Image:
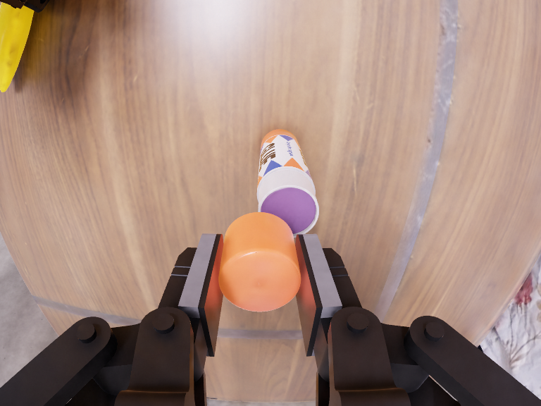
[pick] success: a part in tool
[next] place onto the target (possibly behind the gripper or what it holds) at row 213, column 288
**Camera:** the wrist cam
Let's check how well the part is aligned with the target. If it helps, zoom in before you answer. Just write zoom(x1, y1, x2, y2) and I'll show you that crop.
zoom(160, 160, 360, 360)
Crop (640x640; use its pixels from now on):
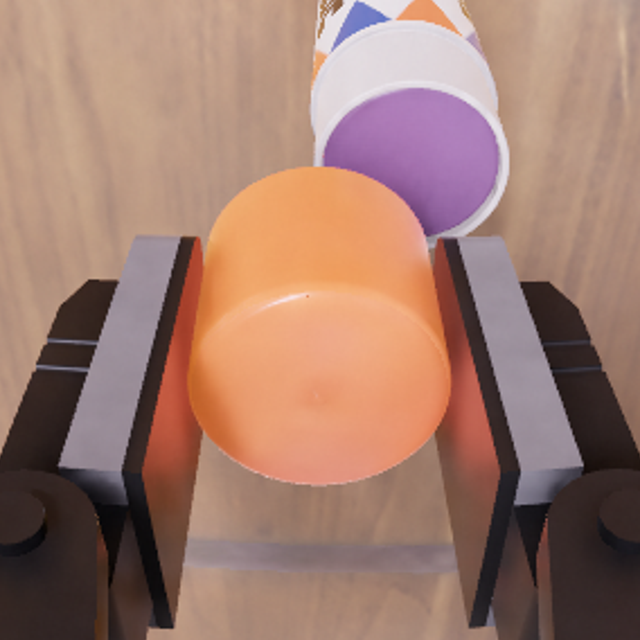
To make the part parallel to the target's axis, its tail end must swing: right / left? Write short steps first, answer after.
Leading end at [317, 266]
20 mm back along its center line: [319, 369]
If it were straight, that would be at [312, 379]
The difference has a component of 7.7 px right
At about 9.7 px/mm, that's 7.7 / 9.7 = 0.8 mm
Its tail end leans asin(0.8 / 20) = 2° that way, so its leading end points left
=> Left
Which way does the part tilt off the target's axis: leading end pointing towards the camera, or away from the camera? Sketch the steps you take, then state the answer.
Leading end at [317, 266]
20 mm back along its center line: [319, 369]
If it were straight, that would be at [312, 379]
The difference has a component of 9.7 px towards the camera
At about 7.04 px/mm, that's 9.7 / 7.04 = 1.4 mm
Its tail end leans asin(1.4 / 20) = 4° that way, so its leading end points away from the camera
=> Away
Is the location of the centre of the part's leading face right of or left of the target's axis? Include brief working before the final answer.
Leading end at [317, 266], target at [412, 171]
Gap along the axis ≈ 9.0 mm
Pushed straight on, it lands at [319, 225]
Its miss has a component of 95.3 px left
Scale that way ≈ 7.83 px/mm
Offset = 95.3 / 7.83 = 12.2 mm
=> Left
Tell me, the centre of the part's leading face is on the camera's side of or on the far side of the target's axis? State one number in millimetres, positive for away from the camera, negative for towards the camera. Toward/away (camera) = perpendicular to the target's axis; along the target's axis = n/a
7.7
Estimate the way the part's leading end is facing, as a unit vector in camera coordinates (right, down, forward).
[-0.05, -0.40, 0.91]
